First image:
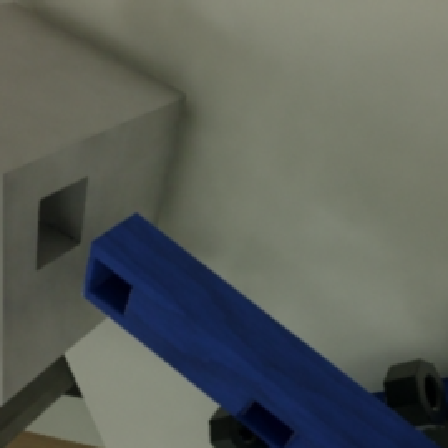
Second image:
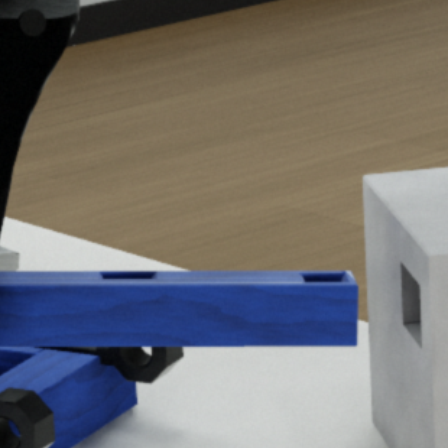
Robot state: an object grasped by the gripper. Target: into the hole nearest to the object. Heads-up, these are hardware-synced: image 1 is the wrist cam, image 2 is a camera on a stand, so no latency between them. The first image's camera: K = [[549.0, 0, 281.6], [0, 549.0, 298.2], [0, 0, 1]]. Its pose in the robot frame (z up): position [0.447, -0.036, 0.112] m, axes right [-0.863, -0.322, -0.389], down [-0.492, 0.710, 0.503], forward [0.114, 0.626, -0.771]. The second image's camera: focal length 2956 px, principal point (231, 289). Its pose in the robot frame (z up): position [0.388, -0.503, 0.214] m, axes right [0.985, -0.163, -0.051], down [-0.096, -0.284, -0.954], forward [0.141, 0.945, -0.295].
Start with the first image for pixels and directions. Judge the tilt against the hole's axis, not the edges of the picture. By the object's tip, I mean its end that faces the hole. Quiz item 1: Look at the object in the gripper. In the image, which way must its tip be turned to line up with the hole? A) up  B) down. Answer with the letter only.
B

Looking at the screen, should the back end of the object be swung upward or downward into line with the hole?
upward

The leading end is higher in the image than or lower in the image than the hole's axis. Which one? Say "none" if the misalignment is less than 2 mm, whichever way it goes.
none

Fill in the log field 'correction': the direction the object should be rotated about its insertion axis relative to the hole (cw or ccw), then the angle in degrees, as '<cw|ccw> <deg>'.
cw 6

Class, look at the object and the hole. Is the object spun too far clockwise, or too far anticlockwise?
anticlockwise

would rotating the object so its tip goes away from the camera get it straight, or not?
yes

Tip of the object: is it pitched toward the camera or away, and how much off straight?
Toward, 2°
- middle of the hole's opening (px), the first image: (61, 223)
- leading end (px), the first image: (108, 253)
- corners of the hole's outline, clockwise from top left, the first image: (39, 200), (88, 175), (80, 243), (35, 271)
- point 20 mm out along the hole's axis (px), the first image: (148, 274)
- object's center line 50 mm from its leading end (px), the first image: (316, 417)
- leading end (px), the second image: (354, 308)
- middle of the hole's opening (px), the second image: (411, 305)
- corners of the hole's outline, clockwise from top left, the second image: (400, 261), (419, 285), (422, 349), (402, 324)
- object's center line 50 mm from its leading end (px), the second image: (96, 308)
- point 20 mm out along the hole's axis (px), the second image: (310, 315)
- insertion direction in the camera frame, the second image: [0.99, -0.10, 0.14]
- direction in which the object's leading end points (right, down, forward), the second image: [1.00, 0.00, 0.04]
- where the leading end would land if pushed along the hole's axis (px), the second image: (410, 302)
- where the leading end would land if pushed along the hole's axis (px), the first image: (60, 225)
